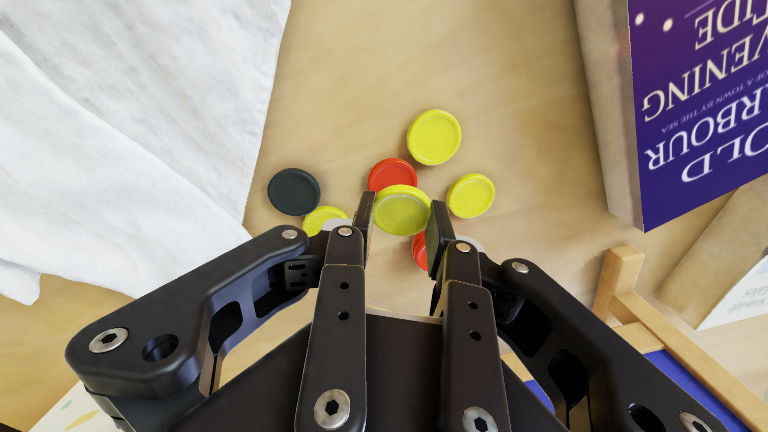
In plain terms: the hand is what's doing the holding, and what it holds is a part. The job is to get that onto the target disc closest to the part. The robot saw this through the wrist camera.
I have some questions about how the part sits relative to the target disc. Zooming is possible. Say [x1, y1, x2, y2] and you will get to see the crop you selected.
[350, 140, 470, 260]
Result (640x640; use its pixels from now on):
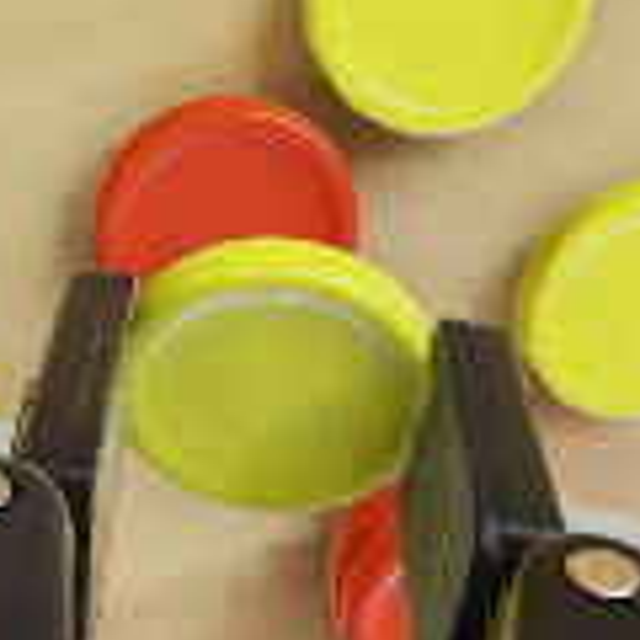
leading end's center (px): [275, 365]
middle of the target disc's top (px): [228, 238]
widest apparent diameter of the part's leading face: 323 px
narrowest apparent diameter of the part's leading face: 245 px
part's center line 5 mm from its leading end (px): [272, 399]
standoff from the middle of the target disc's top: 31.2 mm
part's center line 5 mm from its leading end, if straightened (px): [283, 390]
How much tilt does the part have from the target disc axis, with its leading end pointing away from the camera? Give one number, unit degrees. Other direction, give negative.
-8
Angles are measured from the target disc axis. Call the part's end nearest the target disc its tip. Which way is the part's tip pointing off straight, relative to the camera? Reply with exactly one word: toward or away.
toward
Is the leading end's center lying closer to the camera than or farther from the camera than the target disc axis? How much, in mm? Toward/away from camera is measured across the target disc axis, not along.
0.0 mm
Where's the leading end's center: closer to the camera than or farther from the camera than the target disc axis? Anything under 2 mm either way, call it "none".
none
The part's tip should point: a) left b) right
a
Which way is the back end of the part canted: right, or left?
It's canted left.
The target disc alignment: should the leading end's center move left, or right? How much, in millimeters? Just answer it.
left, 0.8 mm
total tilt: 16°
